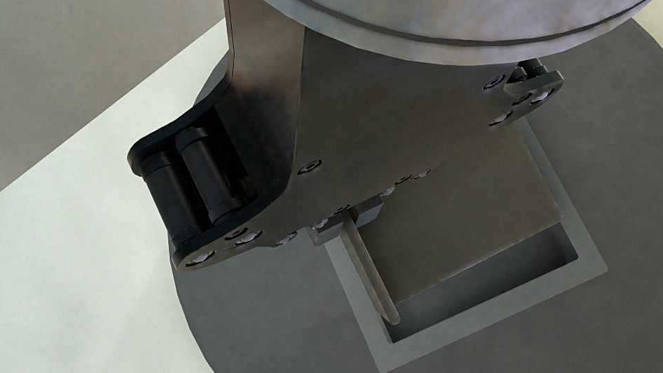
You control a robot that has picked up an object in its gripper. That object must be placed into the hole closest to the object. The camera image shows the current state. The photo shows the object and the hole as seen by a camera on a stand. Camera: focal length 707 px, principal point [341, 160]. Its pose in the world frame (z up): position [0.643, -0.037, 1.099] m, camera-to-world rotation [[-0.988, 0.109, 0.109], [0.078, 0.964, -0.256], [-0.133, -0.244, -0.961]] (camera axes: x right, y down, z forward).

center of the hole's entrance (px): [432, 196]
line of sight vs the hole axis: 11 degrees
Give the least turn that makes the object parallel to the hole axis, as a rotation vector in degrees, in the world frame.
[8, 10, 0]
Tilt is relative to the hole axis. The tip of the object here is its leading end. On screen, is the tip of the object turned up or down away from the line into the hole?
up
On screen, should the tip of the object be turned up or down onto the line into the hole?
down
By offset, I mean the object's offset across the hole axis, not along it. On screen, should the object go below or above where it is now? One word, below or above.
below
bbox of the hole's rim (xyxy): [299, 59, 579, 345]
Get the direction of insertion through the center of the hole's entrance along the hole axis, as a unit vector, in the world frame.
[0.00, 0.00, -1.00]
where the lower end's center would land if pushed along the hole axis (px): [419, 176]
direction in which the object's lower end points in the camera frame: [-0.05, 0.12, 0.99]
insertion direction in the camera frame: [0.13, 0.24, 0.96]
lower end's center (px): [417, 157]
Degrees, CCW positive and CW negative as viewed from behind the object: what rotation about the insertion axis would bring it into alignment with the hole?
-2°
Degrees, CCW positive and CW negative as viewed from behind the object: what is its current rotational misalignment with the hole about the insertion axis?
2°
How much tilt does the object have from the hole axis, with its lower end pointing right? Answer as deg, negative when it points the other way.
-11
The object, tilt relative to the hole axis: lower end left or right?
left
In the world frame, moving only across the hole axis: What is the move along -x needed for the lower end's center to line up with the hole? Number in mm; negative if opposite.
4.1
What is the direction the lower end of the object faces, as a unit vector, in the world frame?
[0.17, -0.14, -0.97]
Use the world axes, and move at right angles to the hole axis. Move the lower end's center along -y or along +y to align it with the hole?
+y
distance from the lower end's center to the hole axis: 9.2 mm
